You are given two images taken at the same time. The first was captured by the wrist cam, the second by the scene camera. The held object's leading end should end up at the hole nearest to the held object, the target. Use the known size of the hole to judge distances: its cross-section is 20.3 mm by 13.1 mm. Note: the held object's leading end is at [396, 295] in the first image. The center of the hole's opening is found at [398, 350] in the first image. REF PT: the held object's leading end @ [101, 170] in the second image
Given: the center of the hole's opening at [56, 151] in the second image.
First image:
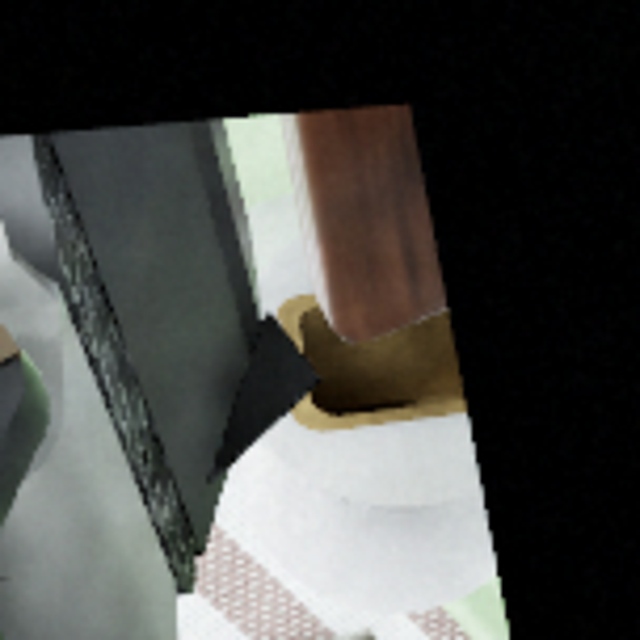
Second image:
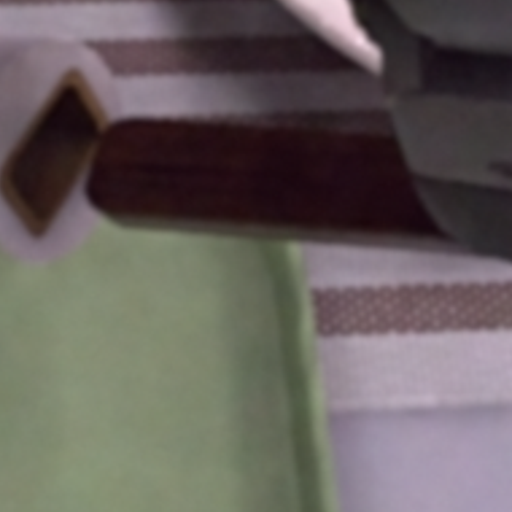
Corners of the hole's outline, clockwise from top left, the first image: [296, 308], [481, 284], [504, 394], [313, 419]
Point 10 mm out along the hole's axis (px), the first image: [401, 309]
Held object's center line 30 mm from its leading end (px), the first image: [371, 151]
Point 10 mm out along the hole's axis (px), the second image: [106, 160]
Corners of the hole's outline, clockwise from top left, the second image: [70, 76], [103, 130], [41, 227], [3, 175]
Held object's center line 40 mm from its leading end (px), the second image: [349, 190]
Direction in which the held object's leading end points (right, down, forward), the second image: [-0.84, -0.05, 0.54]
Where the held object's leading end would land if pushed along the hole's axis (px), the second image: [63, 163]
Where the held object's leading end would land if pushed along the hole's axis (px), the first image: [394, 326]
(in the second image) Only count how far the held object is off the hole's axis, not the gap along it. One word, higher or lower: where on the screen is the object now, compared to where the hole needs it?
lower
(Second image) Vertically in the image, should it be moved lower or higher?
Higher
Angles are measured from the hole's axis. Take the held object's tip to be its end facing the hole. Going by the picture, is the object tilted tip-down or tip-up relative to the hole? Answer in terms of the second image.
tip-down
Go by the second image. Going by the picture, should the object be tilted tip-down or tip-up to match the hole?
tip-up
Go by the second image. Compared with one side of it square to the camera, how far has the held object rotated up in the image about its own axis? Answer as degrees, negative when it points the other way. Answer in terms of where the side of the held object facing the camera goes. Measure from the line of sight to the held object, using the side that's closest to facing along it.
23
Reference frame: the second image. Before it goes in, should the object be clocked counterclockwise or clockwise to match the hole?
clockwise
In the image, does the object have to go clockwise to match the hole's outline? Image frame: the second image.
Yes.
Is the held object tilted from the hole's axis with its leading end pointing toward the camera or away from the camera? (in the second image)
Toward
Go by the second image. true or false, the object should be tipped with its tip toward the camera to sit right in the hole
false
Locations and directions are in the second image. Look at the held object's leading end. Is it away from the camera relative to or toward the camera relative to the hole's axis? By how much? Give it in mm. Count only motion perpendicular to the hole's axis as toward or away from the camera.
Away, 2.4 mm
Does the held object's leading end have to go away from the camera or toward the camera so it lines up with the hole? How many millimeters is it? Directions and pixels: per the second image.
Toward, 2.4 mm
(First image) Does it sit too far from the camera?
Yes.
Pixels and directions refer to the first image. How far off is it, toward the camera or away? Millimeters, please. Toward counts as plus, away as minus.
-2.8 mm
